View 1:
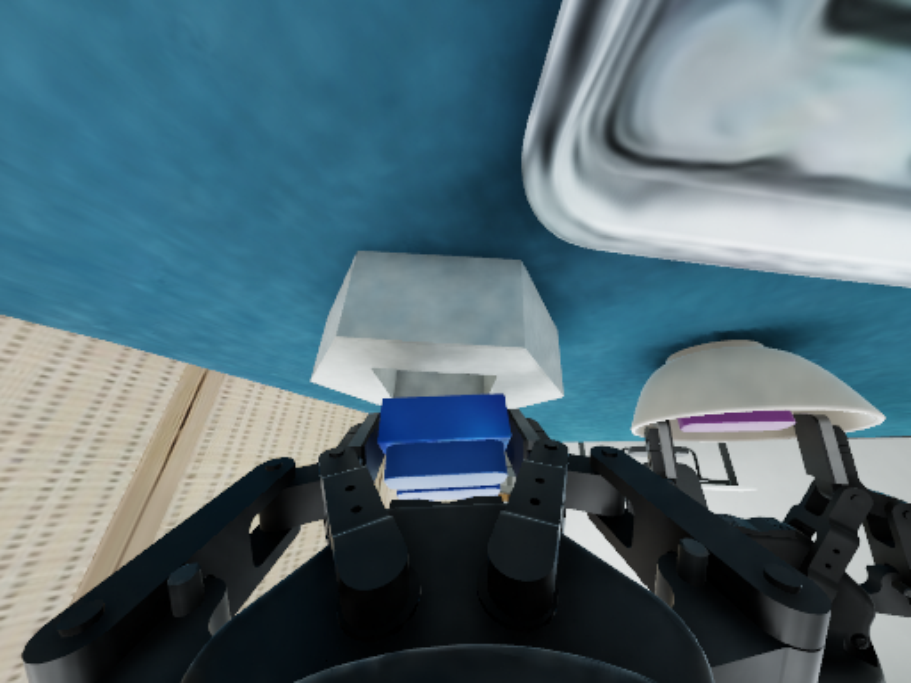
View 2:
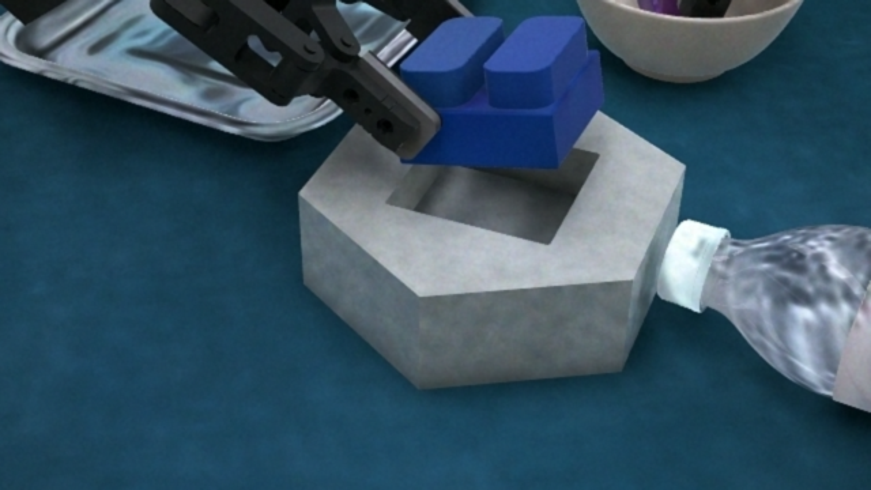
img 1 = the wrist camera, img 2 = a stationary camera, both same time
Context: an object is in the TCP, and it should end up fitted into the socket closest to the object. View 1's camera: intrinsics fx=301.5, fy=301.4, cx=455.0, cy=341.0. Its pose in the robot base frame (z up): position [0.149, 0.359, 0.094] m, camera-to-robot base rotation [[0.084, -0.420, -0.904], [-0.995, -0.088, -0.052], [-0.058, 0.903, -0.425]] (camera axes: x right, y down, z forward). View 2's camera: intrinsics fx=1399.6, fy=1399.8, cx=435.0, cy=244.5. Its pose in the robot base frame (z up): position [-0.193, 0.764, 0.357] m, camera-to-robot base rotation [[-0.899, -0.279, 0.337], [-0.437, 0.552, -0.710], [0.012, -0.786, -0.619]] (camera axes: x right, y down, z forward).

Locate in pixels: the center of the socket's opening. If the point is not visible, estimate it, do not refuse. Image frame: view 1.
(436, 389)
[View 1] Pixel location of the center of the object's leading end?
(445, 419)
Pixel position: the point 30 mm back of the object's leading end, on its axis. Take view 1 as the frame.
(446, 475)
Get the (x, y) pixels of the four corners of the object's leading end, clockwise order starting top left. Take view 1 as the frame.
(381, 397), (504, 392), (492, 436), (399, 440)
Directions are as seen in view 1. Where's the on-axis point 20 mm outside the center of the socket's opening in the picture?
(433, 424)
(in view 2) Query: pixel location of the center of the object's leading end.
(504, 133)
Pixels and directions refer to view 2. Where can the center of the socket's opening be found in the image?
(495, 178)
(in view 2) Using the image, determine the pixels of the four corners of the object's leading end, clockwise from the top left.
(457, 99), (605, 102), (558, 172), (399, 165)
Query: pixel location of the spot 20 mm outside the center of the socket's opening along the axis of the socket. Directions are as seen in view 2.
(497, 134)
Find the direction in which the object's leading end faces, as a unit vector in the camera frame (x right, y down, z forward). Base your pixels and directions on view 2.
[0.14, 0.87, 0.47]
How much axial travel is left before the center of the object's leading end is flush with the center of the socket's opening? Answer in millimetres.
16.9 mm
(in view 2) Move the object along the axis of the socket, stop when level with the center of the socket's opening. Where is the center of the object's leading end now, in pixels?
(502, 169)
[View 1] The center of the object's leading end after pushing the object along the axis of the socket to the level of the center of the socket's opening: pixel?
(447, 390)
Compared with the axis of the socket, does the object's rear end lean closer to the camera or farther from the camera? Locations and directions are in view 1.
closer
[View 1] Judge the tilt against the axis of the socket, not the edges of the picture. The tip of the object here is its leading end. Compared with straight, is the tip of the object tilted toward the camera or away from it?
The tip is tilted 12° away from the camera.
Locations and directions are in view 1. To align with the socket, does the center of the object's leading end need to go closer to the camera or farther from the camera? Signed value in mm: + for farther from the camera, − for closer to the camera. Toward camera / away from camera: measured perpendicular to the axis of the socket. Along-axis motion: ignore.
-0.5
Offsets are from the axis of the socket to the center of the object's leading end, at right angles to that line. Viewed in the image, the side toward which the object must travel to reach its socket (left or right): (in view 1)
Left
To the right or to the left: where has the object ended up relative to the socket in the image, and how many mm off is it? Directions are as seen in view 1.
To the right, 6.4 mm
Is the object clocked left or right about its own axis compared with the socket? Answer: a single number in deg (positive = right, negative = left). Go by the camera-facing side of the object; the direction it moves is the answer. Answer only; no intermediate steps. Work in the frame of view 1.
-1
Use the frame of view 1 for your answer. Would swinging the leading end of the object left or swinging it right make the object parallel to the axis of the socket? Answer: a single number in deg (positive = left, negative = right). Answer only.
-5
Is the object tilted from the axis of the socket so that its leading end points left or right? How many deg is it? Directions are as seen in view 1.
left, 5°
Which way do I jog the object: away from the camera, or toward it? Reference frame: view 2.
toward
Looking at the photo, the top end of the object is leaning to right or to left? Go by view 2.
left
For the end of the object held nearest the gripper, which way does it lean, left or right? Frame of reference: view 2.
left
